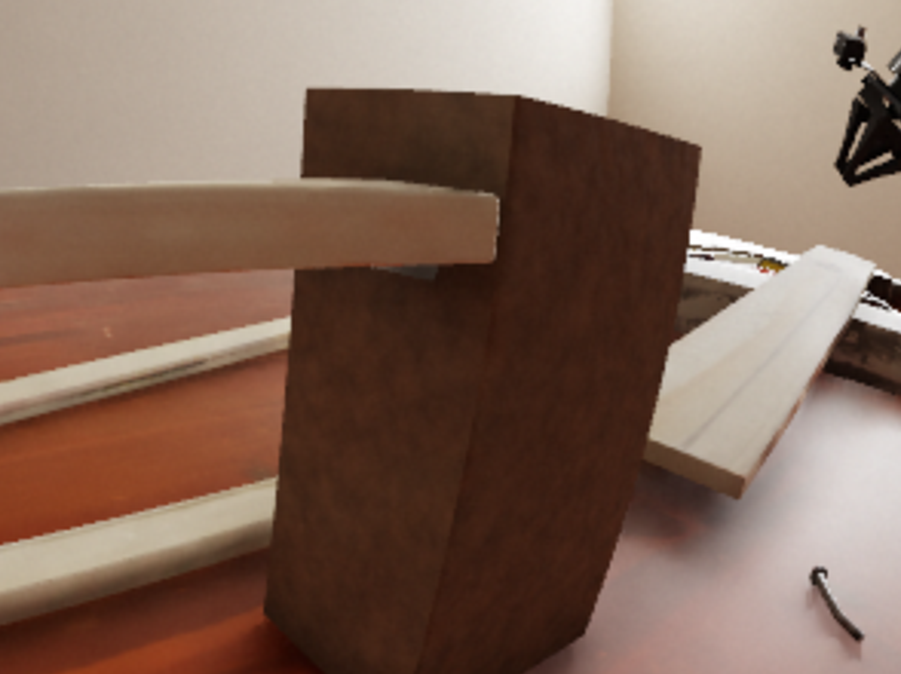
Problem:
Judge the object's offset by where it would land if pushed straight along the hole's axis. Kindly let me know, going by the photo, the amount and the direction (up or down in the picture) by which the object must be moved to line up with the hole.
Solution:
Down, 1.5 mm

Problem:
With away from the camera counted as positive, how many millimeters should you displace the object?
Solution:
9.3 mm

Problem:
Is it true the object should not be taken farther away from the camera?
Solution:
No

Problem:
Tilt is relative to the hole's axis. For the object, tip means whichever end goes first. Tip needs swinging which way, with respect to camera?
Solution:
Away from the camera.

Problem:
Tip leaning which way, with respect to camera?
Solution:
Toward the camera.
